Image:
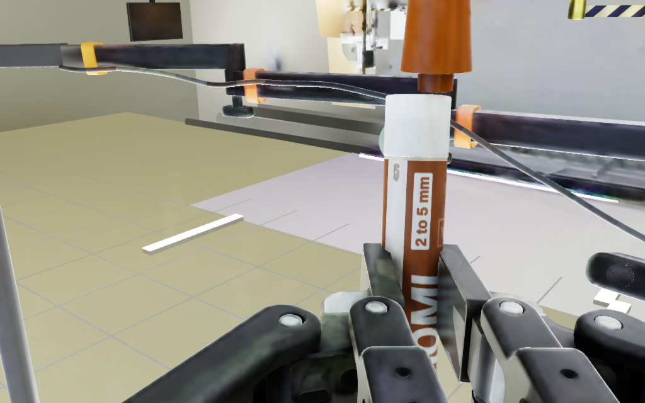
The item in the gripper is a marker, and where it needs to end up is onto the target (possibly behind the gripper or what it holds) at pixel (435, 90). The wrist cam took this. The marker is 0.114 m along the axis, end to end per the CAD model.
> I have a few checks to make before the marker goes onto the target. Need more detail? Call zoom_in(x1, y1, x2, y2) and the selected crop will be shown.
zoom_in(360, 50, 520, 210)
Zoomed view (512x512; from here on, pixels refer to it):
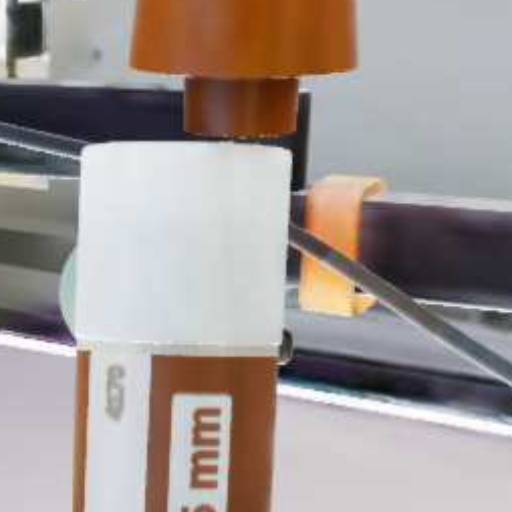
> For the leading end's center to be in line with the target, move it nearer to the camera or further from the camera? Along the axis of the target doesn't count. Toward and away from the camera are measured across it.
nearer
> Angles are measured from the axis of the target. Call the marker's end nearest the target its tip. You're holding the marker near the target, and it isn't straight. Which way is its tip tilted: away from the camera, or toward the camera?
away
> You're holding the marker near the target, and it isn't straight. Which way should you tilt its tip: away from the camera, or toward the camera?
toward
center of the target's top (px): [239, 130]
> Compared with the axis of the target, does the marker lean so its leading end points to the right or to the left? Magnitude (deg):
0 deg
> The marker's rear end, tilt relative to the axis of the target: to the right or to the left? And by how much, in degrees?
0 deg
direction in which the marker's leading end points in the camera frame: [0.03, -0.99, -0.11]
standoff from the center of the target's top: 2 mm
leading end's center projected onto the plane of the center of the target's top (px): [186, 124]
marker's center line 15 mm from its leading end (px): [178, 323]
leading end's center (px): [186, 148]
